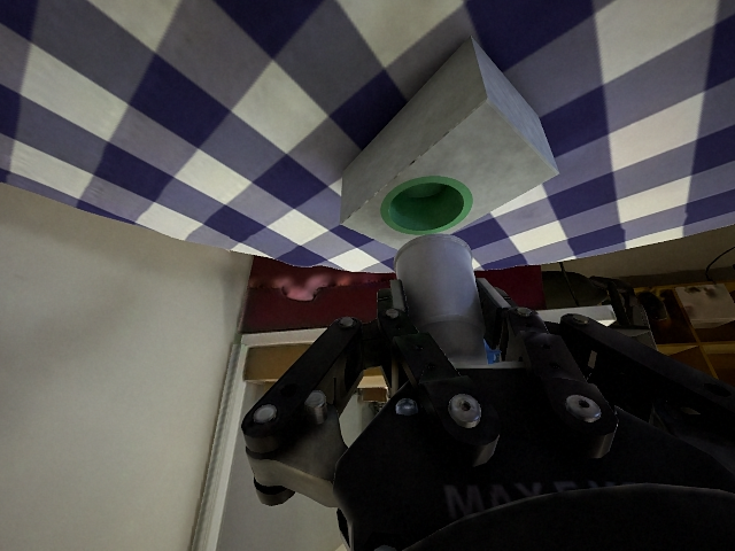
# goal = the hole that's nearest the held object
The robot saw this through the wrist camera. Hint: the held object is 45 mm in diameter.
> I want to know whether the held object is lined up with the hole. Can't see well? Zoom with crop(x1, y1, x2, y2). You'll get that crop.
crop(290, 100, 560, 370)
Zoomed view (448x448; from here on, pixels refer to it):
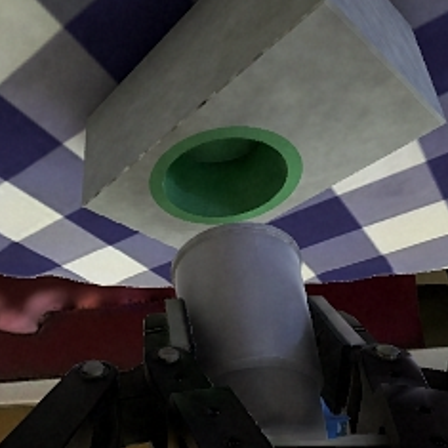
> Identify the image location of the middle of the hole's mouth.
(224, 181)
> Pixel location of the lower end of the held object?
(234, 268)
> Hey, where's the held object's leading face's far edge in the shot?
(239, 305)
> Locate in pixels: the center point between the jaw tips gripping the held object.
(239, 320)
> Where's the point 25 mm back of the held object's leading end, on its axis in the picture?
(244, 326)
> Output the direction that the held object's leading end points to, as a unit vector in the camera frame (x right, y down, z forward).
[0.01, -0.78, 0.63]
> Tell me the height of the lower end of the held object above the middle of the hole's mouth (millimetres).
34.0
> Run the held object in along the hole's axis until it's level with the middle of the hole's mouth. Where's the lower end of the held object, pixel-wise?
(226, 190)
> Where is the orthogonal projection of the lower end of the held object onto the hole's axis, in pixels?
(232, 260)
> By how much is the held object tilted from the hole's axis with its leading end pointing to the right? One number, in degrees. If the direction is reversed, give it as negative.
-2.5
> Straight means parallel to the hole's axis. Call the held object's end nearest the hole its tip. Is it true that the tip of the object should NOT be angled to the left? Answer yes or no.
yes
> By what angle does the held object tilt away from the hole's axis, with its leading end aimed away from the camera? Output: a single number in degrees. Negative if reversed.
+12.1
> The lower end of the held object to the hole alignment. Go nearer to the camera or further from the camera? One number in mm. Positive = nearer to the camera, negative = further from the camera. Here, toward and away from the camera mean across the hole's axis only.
+5.6
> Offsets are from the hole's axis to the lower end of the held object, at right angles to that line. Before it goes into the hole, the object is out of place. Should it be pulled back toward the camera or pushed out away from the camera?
Pulled back
